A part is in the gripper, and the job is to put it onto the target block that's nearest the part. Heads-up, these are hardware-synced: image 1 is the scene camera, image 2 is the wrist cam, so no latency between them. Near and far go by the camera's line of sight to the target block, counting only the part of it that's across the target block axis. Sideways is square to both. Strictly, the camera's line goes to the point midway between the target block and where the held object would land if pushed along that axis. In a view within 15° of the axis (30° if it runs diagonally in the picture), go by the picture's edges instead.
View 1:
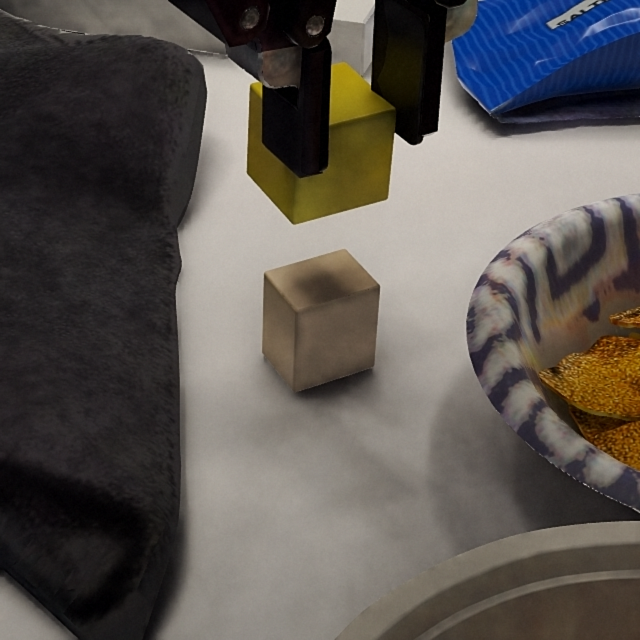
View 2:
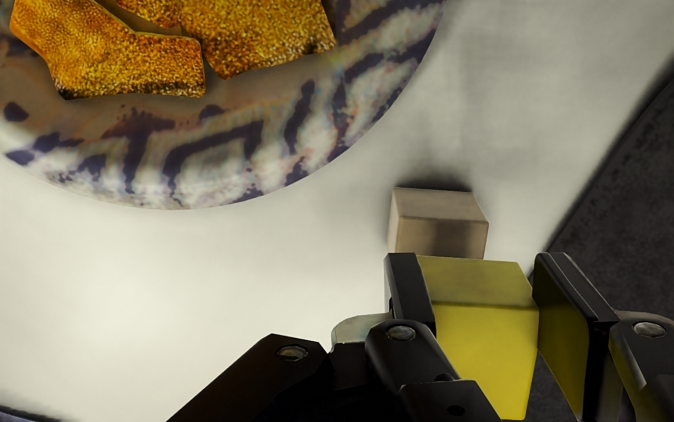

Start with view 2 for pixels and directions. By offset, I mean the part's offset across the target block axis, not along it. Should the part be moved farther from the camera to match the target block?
No
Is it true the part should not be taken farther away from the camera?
Yes
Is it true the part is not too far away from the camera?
No
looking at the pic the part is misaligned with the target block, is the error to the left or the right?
to the left
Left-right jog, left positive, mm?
-1.9 mm
